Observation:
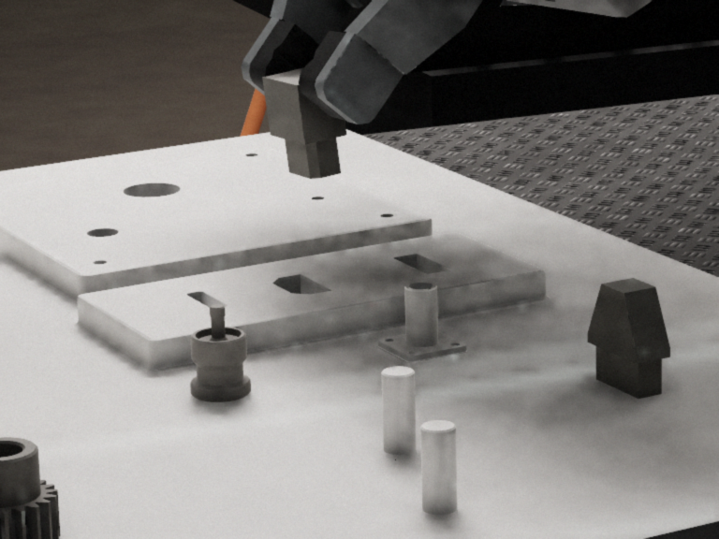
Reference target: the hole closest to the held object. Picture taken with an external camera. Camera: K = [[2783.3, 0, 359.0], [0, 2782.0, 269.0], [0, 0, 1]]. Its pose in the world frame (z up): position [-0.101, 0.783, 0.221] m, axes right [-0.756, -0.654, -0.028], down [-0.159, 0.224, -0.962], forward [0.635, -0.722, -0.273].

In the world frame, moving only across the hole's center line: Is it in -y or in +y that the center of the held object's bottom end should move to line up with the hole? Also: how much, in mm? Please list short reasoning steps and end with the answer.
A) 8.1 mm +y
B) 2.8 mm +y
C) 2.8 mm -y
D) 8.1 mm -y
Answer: Move right ≈ -4.7 mm, along [-0.74, -0.67, 0.00]
Move away from the camera ≈ 0.5 mm, along [0.67, -0.74, 0.00]
y: -4.7 × -0.67 + 0.5 × -0.74 = 2.8 mm
So: B
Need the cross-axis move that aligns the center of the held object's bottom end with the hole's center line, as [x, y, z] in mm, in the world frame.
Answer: [3.8, 2.8, 0.0]
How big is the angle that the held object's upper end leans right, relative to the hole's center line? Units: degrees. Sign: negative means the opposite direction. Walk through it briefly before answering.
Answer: Leading end at (313, 172)
20 mm back along its center line: (303, 98)
If it were straight, that would be at (310, 97)
The difference has a component of 7.7 px left
At about 3.83 px/mm, that's 7.7 / 3.83 = 2.0 mm
Its upper end leans asin(2.0 / 20) = 6° that way, so its leading end points right
So: -6
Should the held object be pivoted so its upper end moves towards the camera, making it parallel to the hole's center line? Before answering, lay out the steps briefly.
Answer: If it were straight, the held object would be seen about 76° from end-on
It's seen about 78° from end-on
Its upper end leans 78 - 76 = 2° away from the camera, so its leading end points towards the camera
So: yes
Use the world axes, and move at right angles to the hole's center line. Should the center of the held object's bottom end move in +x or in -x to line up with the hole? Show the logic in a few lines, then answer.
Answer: Move right ≈ -4.7 mm, along [-0.74, -0.67, 0.00]
Move away from the camera ≈ 0.5 mm, along [0.67, -0.74, 0.00]
x: -4.7 × -0.74 + 0.5 × 0.67 = 3.8 mm
So: +x
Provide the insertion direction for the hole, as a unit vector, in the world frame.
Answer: [0.00, 0.00, -1.00]
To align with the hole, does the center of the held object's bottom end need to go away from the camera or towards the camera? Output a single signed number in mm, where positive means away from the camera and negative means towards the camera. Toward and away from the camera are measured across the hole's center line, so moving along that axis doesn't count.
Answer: 0.5
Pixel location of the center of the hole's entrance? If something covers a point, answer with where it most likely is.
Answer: (299, 284)
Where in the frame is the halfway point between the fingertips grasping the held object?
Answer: (296, 104)
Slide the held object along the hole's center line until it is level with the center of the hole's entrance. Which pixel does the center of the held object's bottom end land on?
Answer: (317, 284)
